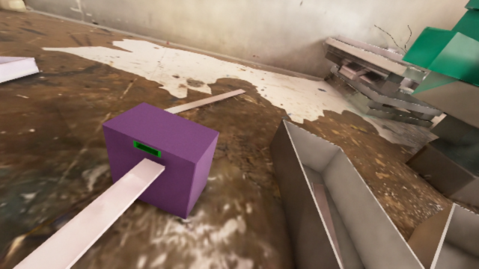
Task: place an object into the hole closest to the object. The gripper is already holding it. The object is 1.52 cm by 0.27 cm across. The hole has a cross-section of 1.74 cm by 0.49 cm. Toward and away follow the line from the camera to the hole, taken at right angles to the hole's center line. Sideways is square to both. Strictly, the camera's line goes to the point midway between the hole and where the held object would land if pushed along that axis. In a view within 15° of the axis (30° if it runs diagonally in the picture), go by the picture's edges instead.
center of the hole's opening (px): x=147, y=149
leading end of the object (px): x=154, y=163
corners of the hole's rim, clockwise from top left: x=136, y=141, x=158, y=151, x=158, y=156, x=136, y=147
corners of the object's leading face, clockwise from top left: x=145, y=158, x=164, y=166, x=164, y=169, x=145, y=160
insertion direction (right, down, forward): [0.27, -0.50, 0.82]
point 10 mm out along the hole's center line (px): x=136, y=157
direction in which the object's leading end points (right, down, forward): [0.25, -0.46, 0.85]
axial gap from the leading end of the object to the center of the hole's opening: 5.2 mm
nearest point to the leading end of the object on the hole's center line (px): x=142, y=153
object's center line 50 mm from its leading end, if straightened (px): x=86, y=230
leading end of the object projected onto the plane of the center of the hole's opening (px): x=159, y=159

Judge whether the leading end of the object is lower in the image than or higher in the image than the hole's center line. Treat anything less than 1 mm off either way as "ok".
lower

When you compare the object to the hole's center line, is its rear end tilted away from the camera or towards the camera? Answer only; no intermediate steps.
towards

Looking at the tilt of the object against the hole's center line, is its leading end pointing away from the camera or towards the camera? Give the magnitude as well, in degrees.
away, 2 deg

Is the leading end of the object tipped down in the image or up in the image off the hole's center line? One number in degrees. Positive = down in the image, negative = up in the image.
1

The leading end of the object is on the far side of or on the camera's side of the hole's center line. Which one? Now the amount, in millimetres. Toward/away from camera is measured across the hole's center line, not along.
camera's side, 1.2 mm

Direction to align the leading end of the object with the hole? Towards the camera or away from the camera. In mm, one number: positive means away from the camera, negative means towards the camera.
1.2
